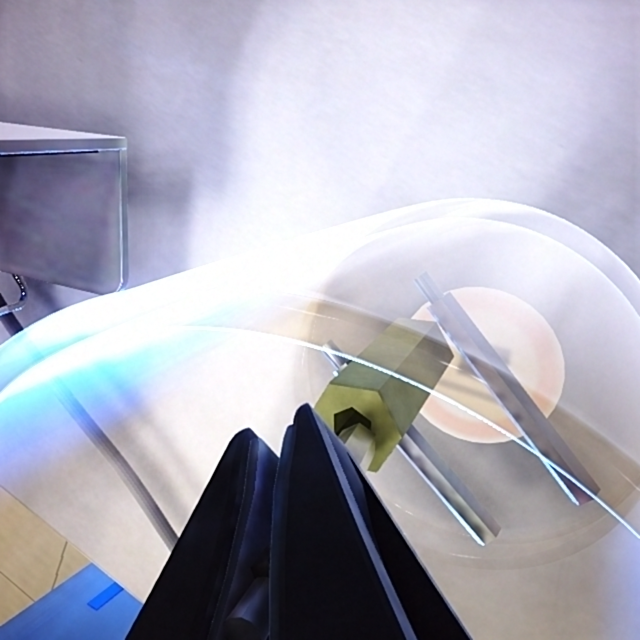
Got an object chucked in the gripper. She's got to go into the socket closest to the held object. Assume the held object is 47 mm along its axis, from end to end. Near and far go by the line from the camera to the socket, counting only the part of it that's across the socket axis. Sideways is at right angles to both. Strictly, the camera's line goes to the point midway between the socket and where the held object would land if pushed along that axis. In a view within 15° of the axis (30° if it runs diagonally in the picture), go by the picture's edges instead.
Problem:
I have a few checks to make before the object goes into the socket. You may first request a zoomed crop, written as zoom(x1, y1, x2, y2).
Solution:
zoom(320, 370, 420, 470)
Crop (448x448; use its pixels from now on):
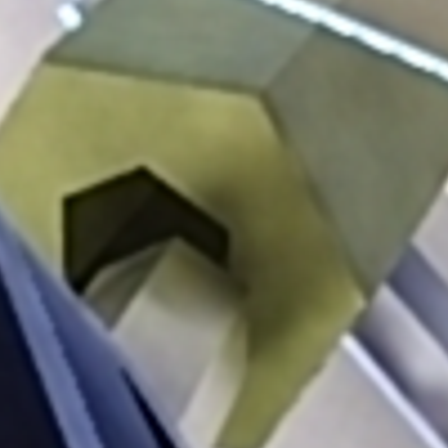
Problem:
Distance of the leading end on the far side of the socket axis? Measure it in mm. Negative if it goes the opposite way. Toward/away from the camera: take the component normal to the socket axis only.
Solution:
0
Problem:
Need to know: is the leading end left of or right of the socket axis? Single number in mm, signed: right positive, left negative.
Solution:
2
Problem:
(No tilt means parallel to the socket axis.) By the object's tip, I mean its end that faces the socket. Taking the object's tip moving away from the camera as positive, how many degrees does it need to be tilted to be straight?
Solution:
-15°
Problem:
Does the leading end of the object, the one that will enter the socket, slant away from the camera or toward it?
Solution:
away
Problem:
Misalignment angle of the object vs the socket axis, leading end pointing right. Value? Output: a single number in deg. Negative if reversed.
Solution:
-2
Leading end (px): (173, 321)
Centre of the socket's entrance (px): (145, 262)
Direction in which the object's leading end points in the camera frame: [0.23, -0.09, 0.97]
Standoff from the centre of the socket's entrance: 1 mm
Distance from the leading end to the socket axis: 2 mm
